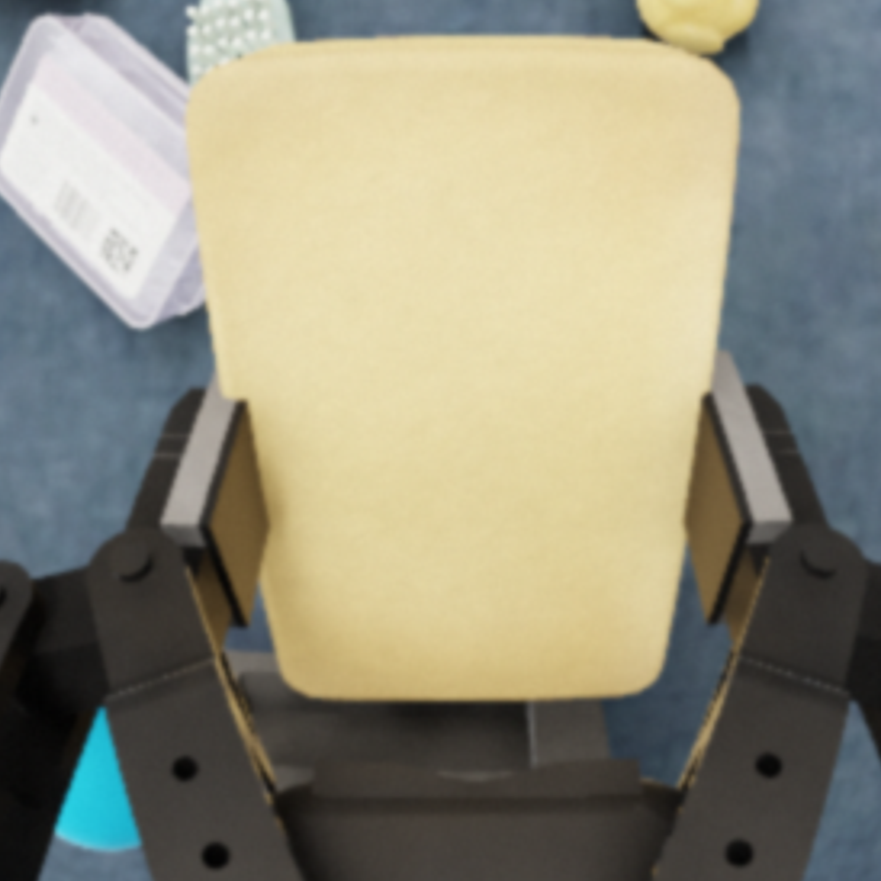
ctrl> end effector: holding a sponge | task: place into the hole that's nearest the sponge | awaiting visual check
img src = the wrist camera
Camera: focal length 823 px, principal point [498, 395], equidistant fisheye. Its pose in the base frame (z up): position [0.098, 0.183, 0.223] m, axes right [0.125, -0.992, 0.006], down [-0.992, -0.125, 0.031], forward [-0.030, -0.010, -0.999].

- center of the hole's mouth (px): [375, 721]
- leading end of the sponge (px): [471, 651]
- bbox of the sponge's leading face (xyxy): [301, 600, 642, 701]
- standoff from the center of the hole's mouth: 30 mm
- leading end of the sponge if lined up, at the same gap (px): [362, 623]
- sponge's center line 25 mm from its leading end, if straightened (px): [468, 549]
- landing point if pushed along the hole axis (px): [474, 748]
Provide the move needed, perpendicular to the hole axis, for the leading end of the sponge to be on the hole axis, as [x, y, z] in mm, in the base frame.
[0.2, 22.9, -7.1]
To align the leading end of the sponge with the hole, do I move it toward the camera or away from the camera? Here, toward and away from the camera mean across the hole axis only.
away
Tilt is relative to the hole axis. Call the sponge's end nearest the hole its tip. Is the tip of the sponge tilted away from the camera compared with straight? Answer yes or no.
yes
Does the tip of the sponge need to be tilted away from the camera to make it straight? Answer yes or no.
no
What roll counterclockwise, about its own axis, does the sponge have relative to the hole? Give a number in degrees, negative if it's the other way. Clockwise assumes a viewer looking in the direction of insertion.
1
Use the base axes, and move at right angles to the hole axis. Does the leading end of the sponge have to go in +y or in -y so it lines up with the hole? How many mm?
23 mm +y
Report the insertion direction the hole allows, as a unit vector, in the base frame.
[-0.91, -0.12, -0.40]
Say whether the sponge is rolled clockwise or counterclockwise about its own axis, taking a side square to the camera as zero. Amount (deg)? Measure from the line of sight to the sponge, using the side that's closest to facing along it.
1° clockwise
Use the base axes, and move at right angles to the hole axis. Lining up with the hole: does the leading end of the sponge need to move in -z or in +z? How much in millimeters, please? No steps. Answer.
7 mm -z
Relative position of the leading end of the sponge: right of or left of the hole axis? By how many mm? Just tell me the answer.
21 mm right
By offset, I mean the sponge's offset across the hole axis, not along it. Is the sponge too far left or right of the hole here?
right
